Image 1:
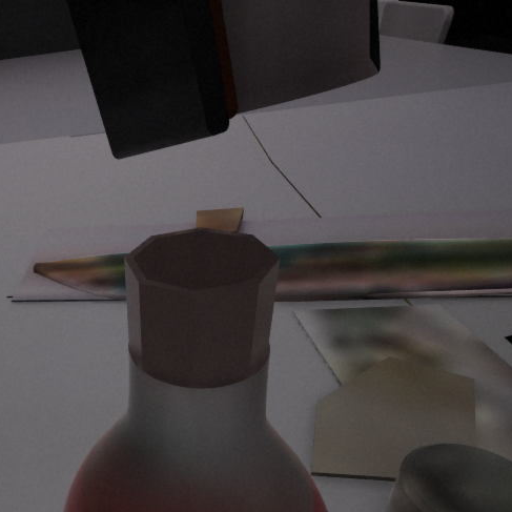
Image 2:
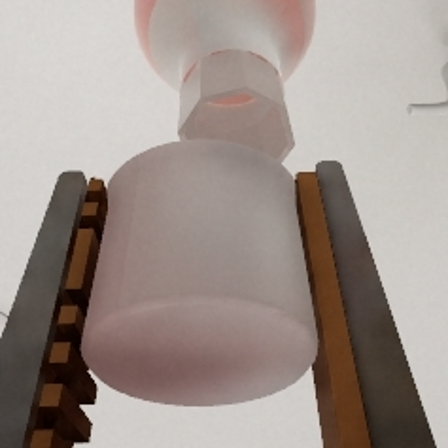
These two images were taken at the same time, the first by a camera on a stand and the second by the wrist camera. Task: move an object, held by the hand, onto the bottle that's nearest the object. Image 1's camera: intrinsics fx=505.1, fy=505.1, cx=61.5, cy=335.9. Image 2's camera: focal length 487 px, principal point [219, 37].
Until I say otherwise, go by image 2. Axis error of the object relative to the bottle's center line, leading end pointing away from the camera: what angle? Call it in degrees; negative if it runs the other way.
-12
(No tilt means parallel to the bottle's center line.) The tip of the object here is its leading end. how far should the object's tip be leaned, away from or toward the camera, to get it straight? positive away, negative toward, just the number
+12°
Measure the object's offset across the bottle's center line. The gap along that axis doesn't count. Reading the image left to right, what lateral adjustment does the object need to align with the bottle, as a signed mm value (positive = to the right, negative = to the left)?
+6.8 mm
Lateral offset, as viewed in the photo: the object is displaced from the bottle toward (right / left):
Left
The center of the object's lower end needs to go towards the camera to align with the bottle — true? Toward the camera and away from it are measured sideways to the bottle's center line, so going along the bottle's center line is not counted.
no
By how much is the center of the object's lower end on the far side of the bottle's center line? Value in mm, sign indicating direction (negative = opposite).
-2.4
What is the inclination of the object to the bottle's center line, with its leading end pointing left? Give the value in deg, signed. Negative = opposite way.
-1
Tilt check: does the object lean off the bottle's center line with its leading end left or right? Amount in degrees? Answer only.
1 degree right
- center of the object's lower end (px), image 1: [247, 102]
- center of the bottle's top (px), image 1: [199, 257]
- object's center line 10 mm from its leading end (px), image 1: [240, 22]
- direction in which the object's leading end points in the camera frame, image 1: [0.24, 0.89, 0.39]
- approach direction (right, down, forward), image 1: [0.12, 0.82, 0.56]
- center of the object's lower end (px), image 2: [202, 207]
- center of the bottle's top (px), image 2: [236, 138]
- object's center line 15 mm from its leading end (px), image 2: [201, 302]
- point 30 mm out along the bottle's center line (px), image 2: [249, 254]
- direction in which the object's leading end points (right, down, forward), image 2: [-0.01, -0.57, 0.82]
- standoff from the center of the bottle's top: 22.2 mm
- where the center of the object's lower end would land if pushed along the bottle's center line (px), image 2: [203, 130]
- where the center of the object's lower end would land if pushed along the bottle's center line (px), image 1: [236, 246]
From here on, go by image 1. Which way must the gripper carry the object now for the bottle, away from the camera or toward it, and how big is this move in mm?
Toward the camera, 4.4 mm.
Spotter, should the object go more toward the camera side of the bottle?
Yes
